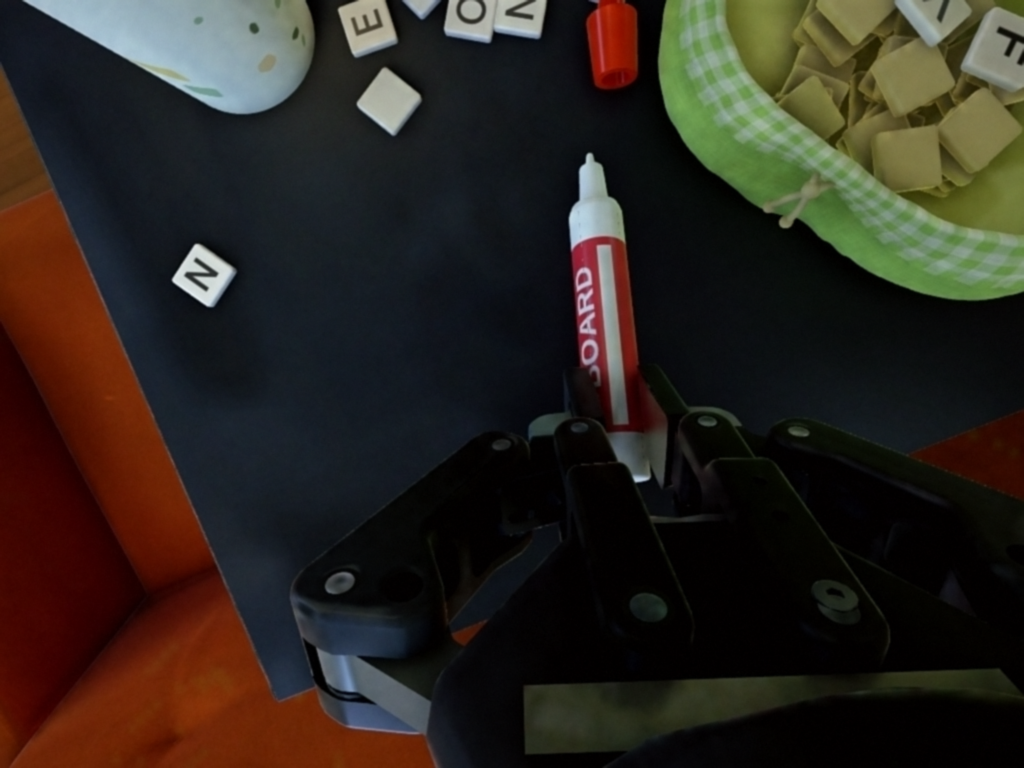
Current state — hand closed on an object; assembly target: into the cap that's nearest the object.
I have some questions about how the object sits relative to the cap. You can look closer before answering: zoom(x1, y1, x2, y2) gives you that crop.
zoom(400, 0, 710, 310)
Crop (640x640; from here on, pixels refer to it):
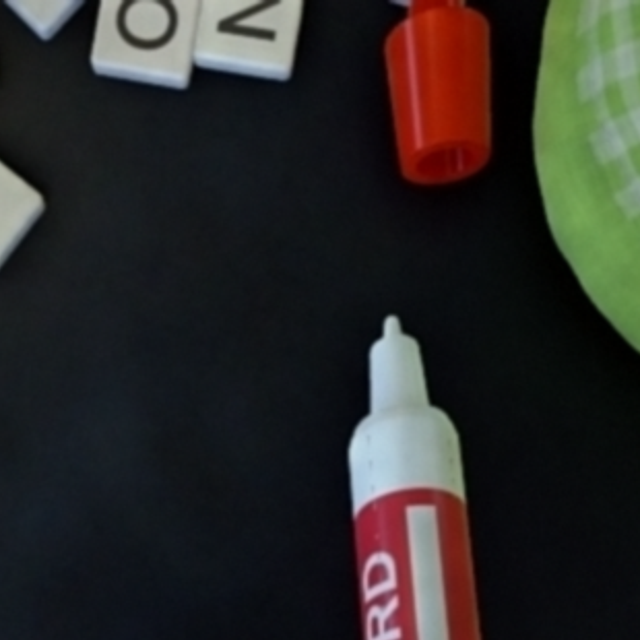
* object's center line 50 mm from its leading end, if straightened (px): (412, 611)
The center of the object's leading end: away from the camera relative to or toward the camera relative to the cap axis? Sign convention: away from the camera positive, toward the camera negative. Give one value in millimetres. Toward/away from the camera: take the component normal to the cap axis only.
-16.8
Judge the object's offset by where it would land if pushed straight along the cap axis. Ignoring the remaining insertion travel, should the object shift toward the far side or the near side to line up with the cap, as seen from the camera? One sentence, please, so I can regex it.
It should shift toward the far side.
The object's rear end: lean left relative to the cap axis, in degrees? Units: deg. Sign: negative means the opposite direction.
-1
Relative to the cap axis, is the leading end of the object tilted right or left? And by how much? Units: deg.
left, 1°
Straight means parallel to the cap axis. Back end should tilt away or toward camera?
away
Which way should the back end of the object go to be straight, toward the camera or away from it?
Away from the camera, by 19°.
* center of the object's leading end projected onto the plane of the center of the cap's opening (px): (377, 127)
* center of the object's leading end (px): (391, 319)
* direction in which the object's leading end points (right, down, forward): [-0.04, -0.96, 0.28]
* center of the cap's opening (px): (445, 163)
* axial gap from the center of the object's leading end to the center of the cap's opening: 32.1 mm
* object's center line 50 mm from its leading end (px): (416, 583)
